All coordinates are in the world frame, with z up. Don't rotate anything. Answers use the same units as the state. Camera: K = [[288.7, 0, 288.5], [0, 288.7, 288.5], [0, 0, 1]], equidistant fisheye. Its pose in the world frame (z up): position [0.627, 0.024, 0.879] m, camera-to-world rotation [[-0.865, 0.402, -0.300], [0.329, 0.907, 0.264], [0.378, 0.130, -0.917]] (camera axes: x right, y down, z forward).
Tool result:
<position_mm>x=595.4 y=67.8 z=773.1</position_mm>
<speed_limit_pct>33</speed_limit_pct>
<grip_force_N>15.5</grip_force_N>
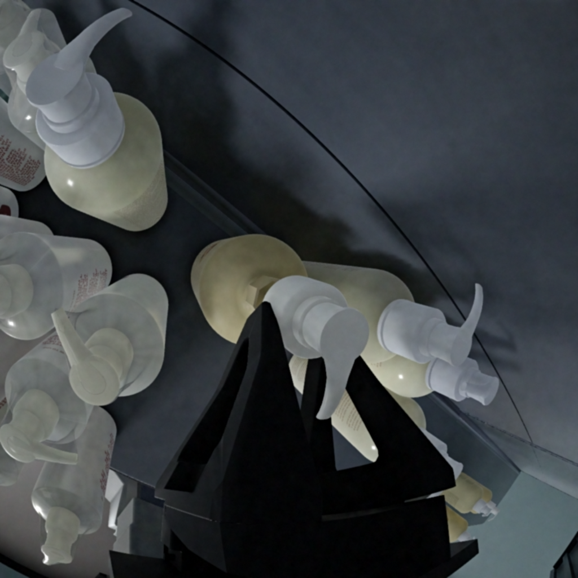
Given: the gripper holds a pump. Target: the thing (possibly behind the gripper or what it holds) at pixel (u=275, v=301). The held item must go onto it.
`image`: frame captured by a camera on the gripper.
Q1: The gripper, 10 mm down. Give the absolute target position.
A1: x=595.4 y=67.8 z=763.1
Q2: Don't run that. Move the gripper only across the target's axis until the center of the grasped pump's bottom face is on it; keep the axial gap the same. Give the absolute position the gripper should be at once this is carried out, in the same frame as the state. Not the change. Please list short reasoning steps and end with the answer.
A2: Now at x=595.4 y=67.8 z=773.1
Move by x=-1.0 y=1.5 z=0.0
x: 595.4 - 1.0 = 594.4
y: 67.8 + 1.5 = 69.3
z: 773.1 + 0.0 = 773.1
So: x=594.4 y=69.3 z=773.1
